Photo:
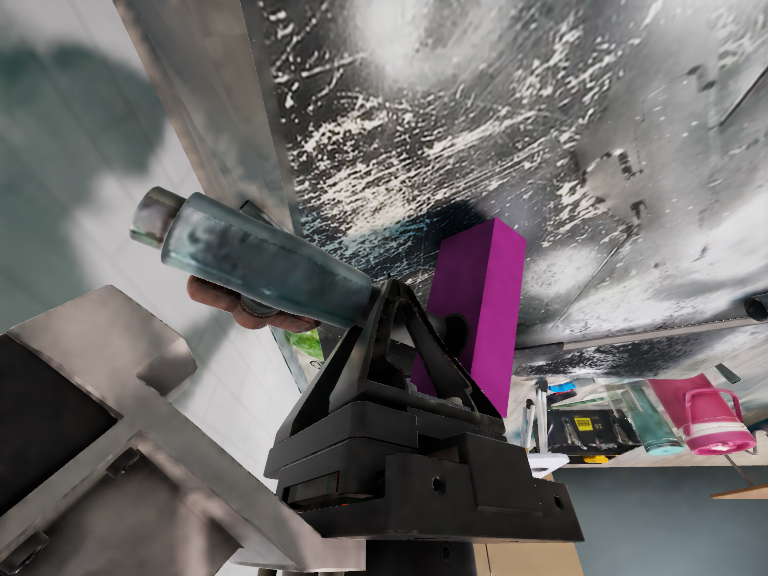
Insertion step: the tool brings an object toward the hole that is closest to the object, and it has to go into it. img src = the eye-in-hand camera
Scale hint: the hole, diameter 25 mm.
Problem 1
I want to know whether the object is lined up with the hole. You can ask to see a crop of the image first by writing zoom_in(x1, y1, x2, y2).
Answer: zoom_in(290, 240, 490, 440)
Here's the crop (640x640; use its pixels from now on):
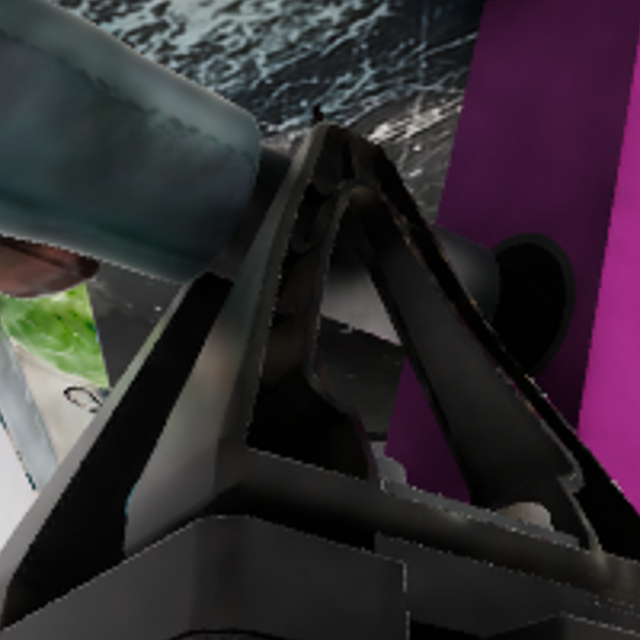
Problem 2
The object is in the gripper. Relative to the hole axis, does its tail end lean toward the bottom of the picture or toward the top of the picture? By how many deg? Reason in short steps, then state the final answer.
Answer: Leading end at [458, 300]
50 mm back along its center line: [220, 201]
If it were straight, that would be at [222, 197]
The difference has a component of 4.0 px toward the bottom of the picture
At about 6.38 px/mm, that's 4.0 / 6.38 = 0.6 mm
Its tail end leans asin(0.6 / 50) = 1° that way, so its leading end points toward the top of the picture
=> down, 1°
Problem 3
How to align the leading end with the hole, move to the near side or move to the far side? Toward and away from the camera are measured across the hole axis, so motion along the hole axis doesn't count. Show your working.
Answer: Leading end at [458, 300], hole at [510, 310]
Gap along the axis ≈ 4.7 mm
Pushed straight in, it lands at [477, 309]
Its miss has a component of 31.0 px to the far side
Scale that way ≈ 3.71 px/mm
Offset = 31.0 / 3.71 = 8.4 mm
=> near side
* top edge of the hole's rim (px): [537, 244]
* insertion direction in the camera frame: [0.81, 0.39, 0.43]
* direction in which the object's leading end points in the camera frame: [0.82, 0.38, 0.43]
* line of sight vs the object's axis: 52°
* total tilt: 1°
